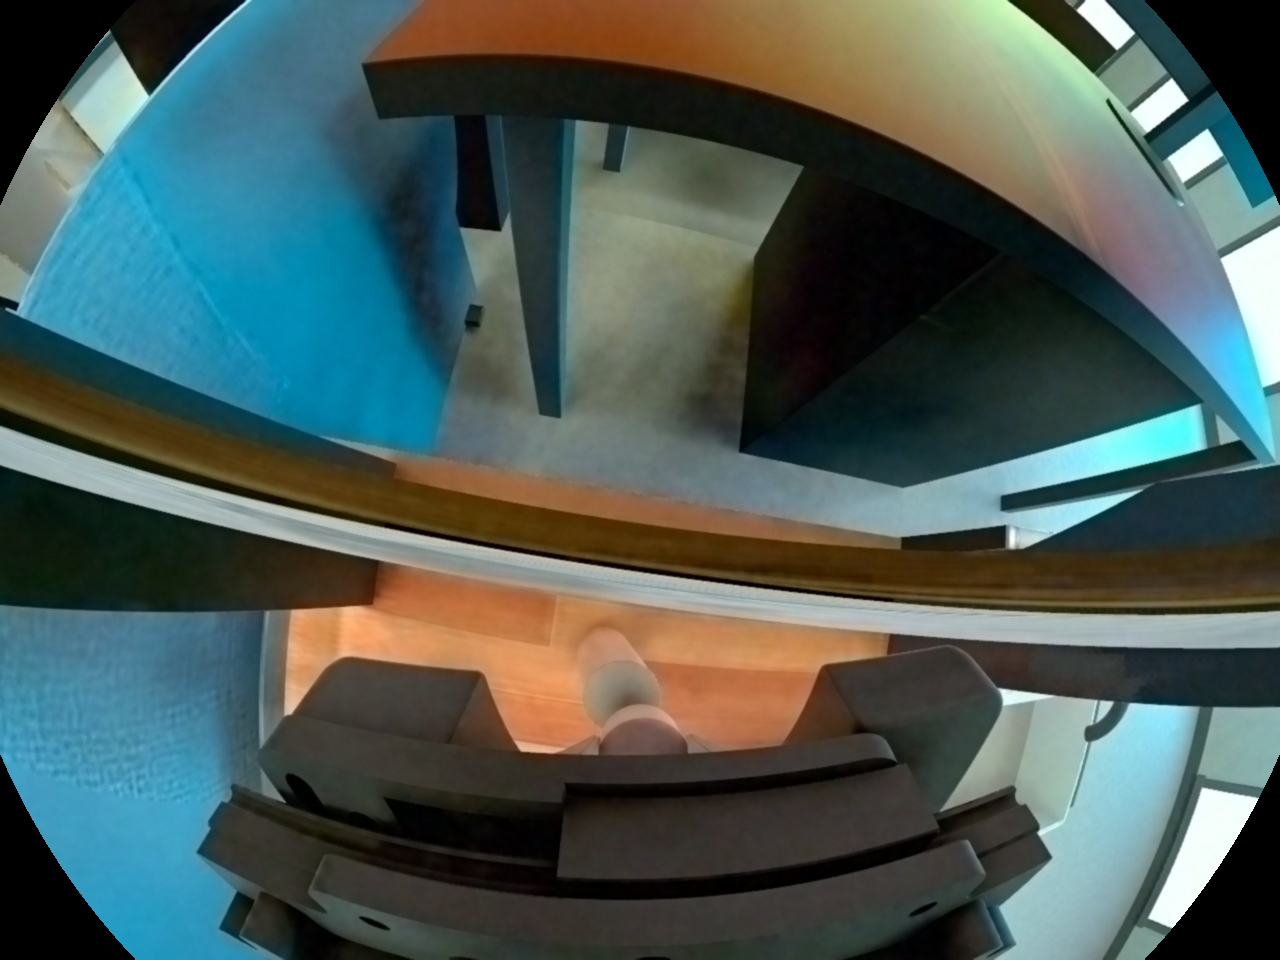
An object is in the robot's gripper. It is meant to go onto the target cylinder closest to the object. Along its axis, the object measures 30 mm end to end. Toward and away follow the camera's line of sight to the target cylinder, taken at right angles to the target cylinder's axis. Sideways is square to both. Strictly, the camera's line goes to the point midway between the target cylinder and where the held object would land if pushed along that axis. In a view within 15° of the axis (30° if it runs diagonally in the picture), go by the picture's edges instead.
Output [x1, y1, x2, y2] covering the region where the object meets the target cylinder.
[520, 570, 770, 820]
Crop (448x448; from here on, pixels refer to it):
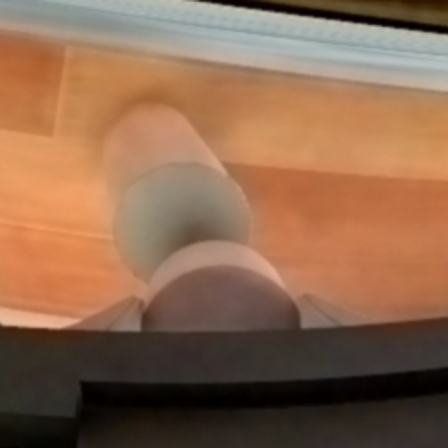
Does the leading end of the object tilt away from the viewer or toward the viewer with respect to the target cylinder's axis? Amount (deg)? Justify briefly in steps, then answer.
Leading end at (215, 307)
10 mm back along its center line: (217, 318)
If it were straight, that would be at (223, 325)
The difference has a component of 8.4 px toward the viewer
At about 4.55 px/mm, that's 8.4 / 4.55 = 1.8 mm
Its rear end leans asin(1.8 / 10) = 10° that way, so its leading end points away from the viewer
Final answer: away, 10°
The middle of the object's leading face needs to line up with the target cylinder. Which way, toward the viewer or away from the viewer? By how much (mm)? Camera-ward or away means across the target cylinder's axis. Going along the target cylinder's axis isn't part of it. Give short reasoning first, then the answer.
Leading end at (215, 307), target cylinder at (183, 228)
Gap along the axis ≈ 9.3 mm
Pushed straight on, it lands at (208, 292)
Its miss has a component of 68.3 px away from the viewer
Scale that way ≈ 4.31 px/mm
Offset = 68.3 / 4.31 = 15.8 mm
Final answer: toward, 15.8 mm
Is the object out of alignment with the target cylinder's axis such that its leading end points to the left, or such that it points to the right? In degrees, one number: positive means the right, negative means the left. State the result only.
3
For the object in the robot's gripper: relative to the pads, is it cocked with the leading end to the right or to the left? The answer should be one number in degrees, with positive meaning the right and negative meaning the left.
-1
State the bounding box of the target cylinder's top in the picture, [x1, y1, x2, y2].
[112, 161, 252, 293]
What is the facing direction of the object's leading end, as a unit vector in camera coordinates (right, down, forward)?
[-0.04, 0.31, 0.95]
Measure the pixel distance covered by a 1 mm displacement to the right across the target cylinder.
4.7
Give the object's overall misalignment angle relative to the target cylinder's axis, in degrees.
11°
